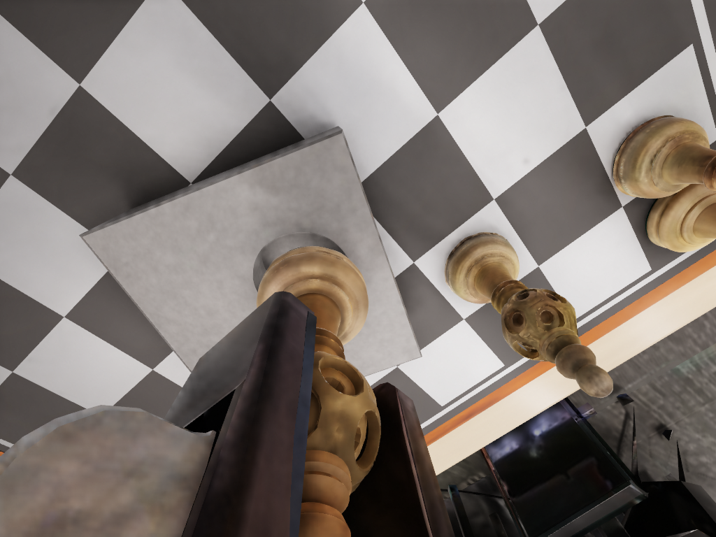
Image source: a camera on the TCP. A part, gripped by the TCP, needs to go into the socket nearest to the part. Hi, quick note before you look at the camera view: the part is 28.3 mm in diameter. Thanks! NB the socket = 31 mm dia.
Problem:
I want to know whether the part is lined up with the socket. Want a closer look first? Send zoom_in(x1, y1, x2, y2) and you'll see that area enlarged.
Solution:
zoom_in(210, 180, 400, 370)
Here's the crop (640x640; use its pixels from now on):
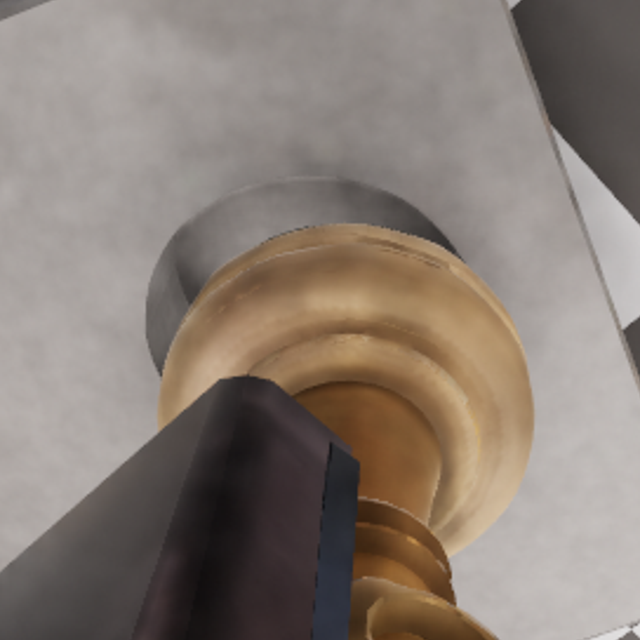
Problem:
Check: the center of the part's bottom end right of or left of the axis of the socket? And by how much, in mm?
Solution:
3.3 mm right
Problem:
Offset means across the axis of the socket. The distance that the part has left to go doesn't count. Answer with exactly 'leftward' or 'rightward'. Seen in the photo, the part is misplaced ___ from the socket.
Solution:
rightward
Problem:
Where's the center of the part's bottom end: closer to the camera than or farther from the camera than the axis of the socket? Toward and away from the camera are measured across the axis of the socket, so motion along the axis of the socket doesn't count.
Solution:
closer
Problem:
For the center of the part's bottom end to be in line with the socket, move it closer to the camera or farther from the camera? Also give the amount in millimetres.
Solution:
3.2 mm farther
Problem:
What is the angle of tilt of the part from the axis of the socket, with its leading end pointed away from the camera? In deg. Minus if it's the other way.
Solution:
1
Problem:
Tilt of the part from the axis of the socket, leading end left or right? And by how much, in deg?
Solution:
1° right
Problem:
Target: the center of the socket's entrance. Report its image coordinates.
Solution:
[316, 330]
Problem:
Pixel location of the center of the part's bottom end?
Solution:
[351, 378]
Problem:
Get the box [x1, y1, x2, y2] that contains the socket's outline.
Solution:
[145, 175, 480, 468]
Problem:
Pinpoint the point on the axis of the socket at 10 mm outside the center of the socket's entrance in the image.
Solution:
[310, 383]
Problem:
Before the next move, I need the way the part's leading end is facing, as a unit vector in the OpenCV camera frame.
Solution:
[-0.09, -0.41, 0.91]
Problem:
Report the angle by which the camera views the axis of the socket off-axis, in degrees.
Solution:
27
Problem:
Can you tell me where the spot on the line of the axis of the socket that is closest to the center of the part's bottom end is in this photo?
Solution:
[308, 410]
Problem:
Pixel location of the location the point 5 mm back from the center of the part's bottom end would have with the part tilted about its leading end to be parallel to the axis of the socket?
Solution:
[350, 410]
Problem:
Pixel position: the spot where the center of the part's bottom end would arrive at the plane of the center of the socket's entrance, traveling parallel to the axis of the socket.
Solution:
[355, 302]
